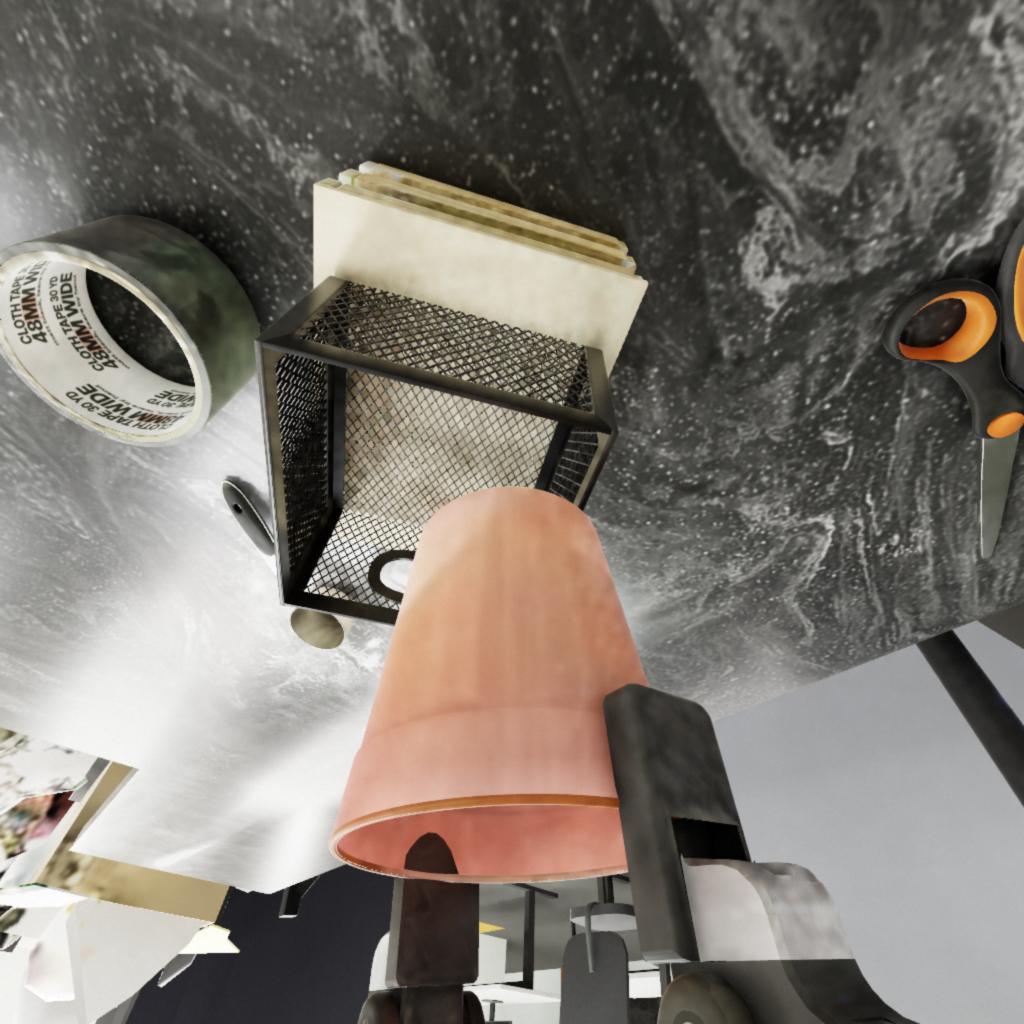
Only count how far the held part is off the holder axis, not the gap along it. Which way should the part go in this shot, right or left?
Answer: It should go left.
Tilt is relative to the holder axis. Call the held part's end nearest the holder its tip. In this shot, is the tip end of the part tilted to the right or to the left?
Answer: It's tilted to the left.
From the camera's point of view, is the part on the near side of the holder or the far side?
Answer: The near side.
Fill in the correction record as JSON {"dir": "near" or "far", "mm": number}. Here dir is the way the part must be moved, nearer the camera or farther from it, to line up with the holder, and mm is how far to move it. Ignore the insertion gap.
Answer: {"dir": "far", "mm": 6.9}
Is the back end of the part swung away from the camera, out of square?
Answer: Yes
